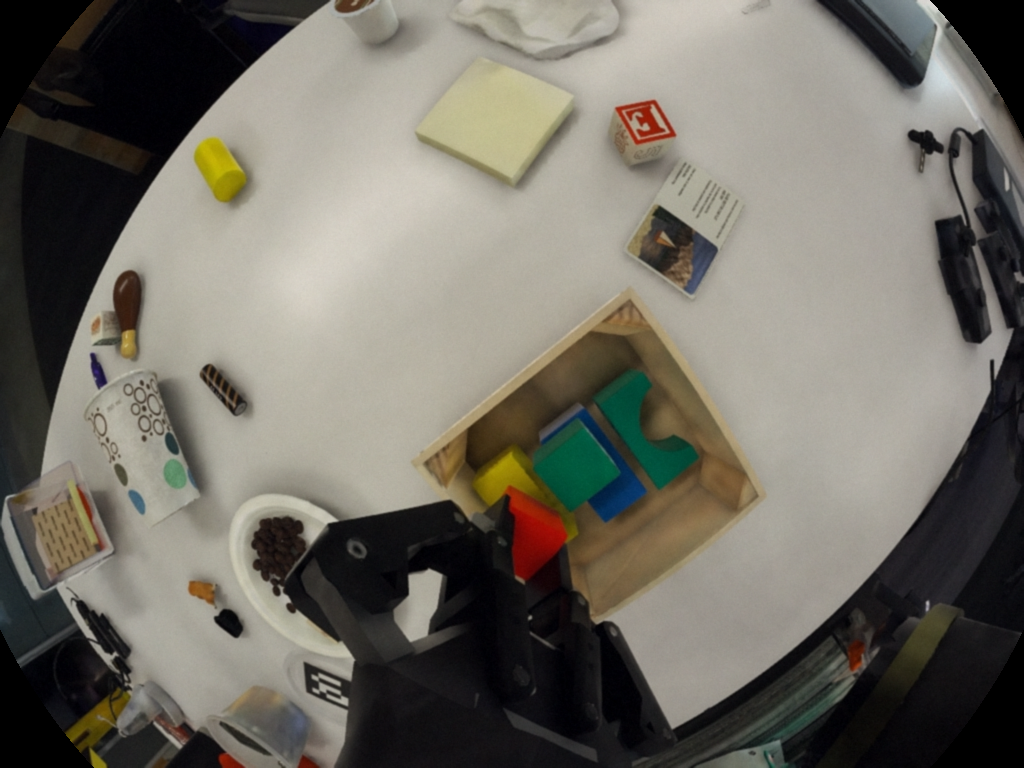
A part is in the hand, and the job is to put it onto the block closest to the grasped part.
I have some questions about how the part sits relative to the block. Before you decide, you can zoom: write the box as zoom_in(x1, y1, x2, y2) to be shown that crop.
zoom_in(410, 350, 630, 570)
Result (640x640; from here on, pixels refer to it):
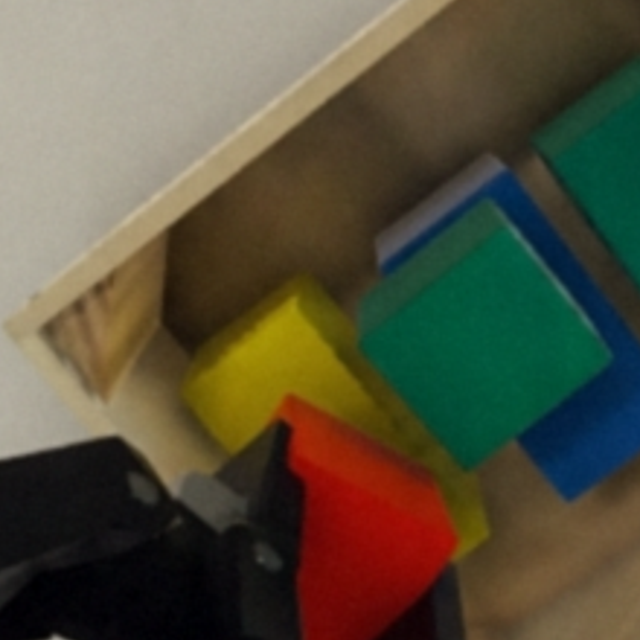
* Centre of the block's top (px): (336, 469)
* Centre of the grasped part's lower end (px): (317, 494)
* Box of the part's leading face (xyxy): [202, 388, 431, 591]
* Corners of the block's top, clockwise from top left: (174, 393), (296, 302), (492, 536), (372, 616)
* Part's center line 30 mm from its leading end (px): (329, 572)
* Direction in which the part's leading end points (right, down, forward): [-0.05, -0.06, 1.00]
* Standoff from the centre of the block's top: 18 mm
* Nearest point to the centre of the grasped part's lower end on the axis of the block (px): (333, 508)
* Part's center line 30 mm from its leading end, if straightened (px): (309, 575)
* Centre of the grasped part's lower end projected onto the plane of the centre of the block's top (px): (321, 455)
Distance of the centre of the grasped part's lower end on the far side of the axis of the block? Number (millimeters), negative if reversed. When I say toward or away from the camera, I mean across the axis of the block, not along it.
-3
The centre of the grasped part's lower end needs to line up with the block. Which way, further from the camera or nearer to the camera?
Further
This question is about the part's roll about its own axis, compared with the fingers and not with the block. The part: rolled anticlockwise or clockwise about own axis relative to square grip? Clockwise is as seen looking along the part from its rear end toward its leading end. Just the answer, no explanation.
Anticlockwise
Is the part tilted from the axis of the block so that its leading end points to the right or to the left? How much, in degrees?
Left, 6°
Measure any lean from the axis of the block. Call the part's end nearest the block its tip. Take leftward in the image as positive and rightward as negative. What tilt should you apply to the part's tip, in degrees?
-6°
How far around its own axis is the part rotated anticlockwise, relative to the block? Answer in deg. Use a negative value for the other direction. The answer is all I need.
20
